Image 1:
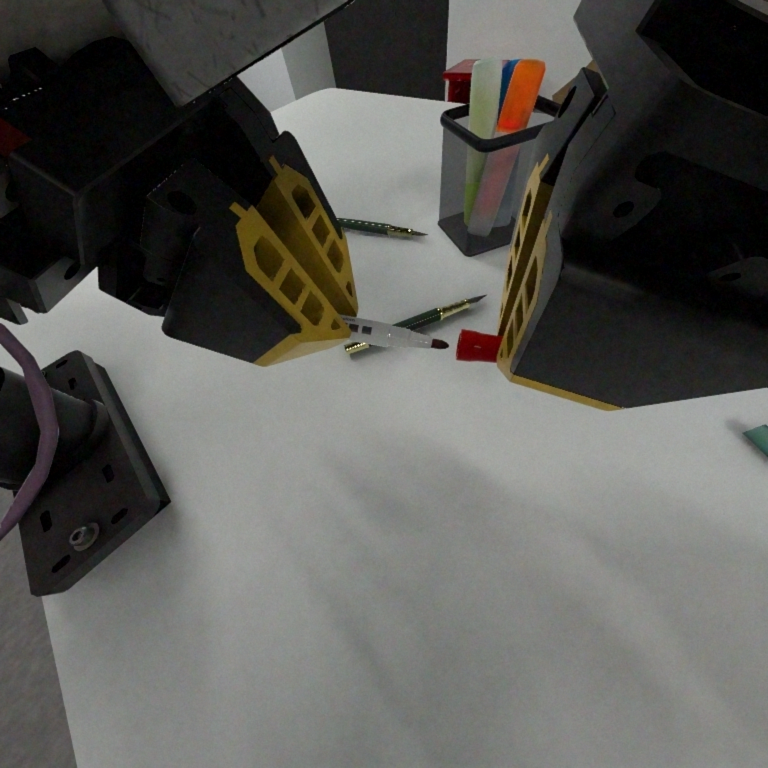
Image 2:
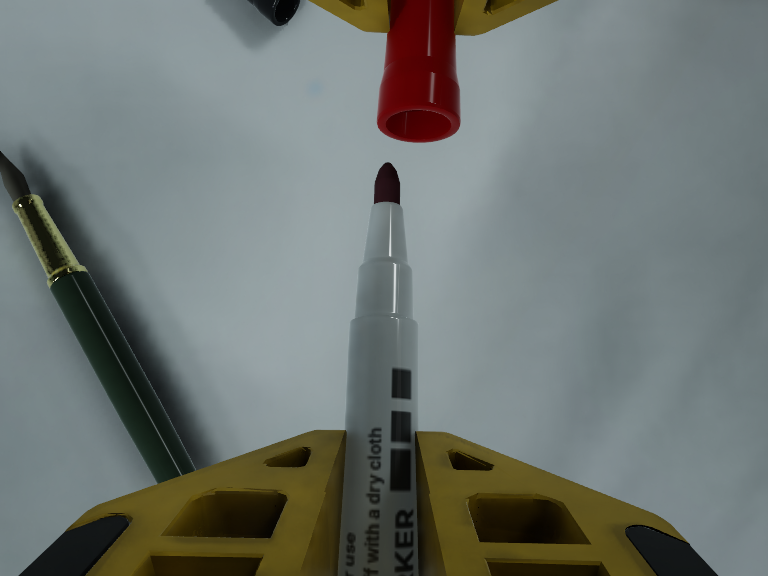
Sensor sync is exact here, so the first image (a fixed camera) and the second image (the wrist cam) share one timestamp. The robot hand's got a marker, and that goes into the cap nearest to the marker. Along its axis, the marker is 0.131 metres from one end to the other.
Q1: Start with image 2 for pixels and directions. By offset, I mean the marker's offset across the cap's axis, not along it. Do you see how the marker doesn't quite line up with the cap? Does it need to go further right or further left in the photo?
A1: It needs to go further right.

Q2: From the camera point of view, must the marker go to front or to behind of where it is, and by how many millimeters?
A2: To front, 8.0 mm

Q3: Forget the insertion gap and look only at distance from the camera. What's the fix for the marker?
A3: Move it toward the camera.

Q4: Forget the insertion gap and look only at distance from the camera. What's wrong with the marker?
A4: Too far from the camera.

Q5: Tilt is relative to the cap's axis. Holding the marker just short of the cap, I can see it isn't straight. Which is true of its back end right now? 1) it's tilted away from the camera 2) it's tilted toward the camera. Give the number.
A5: 2
